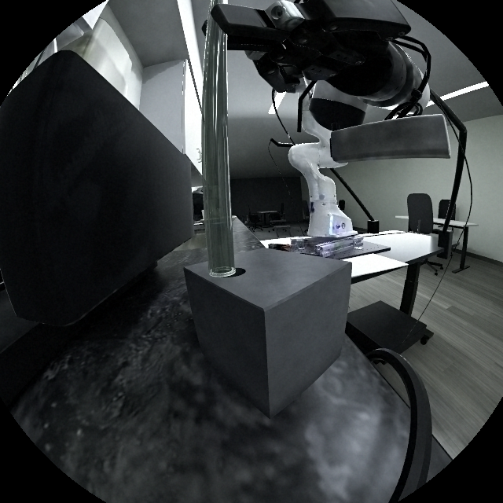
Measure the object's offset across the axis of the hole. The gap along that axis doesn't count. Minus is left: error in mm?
-3.3 mm
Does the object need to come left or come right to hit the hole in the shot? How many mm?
Right, 3.3 mm
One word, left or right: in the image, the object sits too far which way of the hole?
left
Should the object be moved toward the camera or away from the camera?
away from the camera
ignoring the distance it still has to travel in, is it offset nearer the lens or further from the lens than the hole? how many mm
nearer the lens, 7.3 mm
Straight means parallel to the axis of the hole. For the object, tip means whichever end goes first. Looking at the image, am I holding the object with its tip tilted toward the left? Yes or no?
Yes
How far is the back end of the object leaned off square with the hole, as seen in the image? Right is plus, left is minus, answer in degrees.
2°
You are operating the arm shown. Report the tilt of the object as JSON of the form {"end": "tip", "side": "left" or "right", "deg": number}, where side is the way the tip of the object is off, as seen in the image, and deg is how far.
{"end": "tip", "side": "left", "deg": 2}
